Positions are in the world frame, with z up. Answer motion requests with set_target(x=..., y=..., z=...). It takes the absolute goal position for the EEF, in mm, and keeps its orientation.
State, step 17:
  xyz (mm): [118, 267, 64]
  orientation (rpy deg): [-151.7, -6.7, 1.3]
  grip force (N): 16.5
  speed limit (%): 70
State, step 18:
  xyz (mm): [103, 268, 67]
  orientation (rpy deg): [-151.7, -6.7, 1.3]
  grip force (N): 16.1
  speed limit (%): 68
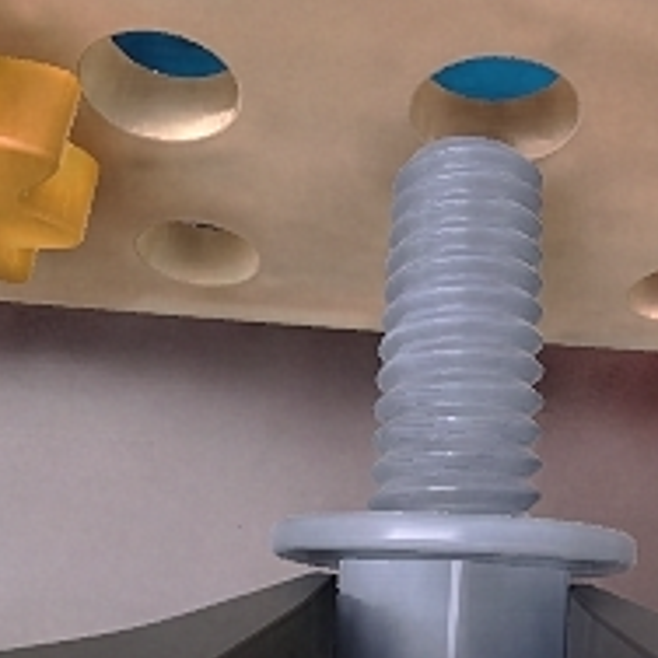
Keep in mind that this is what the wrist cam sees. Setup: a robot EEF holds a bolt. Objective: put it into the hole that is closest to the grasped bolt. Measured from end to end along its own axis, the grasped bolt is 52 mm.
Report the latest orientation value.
[-151.7, -6.7, 1.3]

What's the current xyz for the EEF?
[103, 268, 67]
